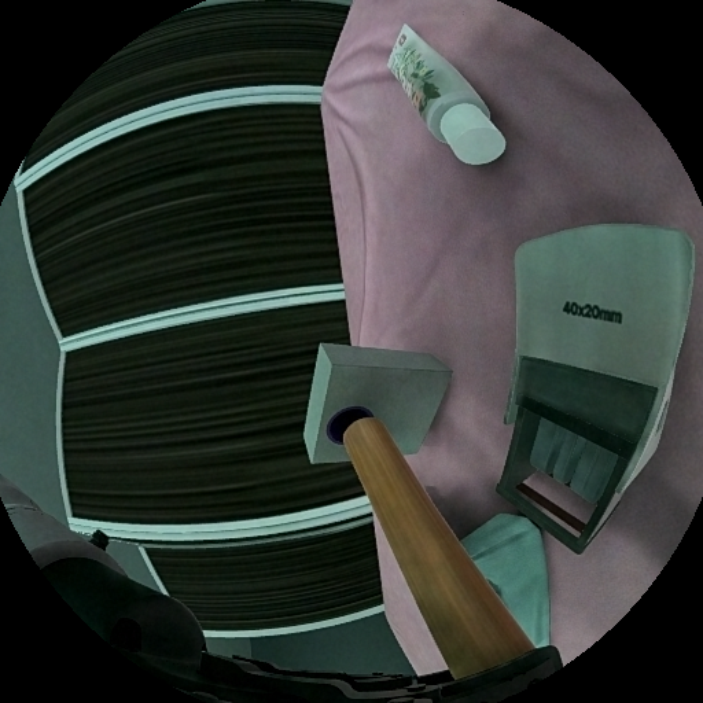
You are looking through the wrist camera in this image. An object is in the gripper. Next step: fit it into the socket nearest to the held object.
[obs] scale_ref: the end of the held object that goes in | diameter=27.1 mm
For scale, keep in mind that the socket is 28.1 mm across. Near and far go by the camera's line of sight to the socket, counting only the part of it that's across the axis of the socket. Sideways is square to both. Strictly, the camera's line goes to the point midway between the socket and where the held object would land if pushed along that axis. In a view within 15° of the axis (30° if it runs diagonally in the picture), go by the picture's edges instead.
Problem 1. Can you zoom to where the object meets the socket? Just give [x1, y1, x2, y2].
[230, 350, 470, 590]
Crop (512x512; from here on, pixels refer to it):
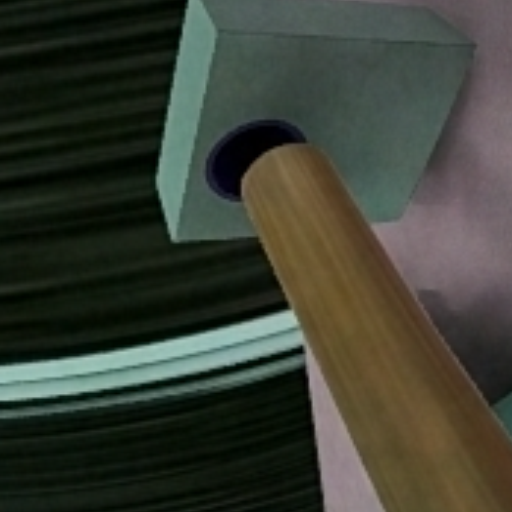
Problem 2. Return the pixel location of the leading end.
[285, 177]
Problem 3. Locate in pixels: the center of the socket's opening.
[257, 162]
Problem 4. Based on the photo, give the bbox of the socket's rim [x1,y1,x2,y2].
[212, 125, 301, 196]
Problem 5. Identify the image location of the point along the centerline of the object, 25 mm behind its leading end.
[317, 239]
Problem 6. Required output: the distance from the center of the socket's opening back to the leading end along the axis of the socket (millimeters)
12
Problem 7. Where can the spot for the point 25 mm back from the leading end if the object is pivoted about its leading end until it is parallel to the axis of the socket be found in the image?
[319, 239]
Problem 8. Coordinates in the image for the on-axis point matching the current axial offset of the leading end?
[270, 189]
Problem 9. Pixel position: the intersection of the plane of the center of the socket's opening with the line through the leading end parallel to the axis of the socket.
[271, 151]
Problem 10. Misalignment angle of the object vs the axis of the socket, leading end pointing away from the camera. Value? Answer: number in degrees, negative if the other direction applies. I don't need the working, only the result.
1
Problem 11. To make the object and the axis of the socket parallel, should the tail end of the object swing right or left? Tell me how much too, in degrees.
1 degree right
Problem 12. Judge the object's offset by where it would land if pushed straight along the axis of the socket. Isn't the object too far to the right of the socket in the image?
Yes
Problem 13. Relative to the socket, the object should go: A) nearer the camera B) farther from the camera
B
